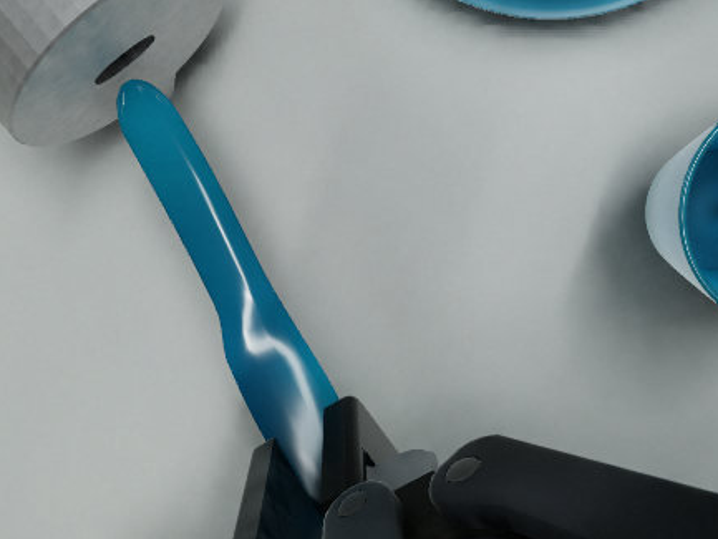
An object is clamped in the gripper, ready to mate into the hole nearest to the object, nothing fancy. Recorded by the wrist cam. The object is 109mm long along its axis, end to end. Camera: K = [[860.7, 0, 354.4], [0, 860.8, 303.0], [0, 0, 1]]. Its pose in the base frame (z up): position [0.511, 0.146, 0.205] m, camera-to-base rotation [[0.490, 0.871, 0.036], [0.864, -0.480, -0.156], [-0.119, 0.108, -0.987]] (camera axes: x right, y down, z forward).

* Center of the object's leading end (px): [128, 82]
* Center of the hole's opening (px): [125, 59]
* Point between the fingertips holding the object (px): [331, 459]
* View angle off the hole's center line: 69.2 degrees
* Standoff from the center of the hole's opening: 2 mm
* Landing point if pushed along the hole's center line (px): [121, 73]
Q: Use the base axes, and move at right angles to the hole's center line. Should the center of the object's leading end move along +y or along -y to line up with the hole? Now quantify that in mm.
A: +y, 3 mm
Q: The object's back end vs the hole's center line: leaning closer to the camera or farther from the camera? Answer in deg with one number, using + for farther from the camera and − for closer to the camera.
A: -0.6
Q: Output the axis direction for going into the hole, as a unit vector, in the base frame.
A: [-0.98, -0.19, 0.00]
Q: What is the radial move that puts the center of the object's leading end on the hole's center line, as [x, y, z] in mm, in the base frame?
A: [-0.6, 3.1, 3.8]
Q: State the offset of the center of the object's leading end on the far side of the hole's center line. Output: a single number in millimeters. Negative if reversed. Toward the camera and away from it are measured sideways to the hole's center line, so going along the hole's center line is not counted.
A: 4
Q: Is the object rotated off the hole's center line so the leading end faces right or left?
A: Right
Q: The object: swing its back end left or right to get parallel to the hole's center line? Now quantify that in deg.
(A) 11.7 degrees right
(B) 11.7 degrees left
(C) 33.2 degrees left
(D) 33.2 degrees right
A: A
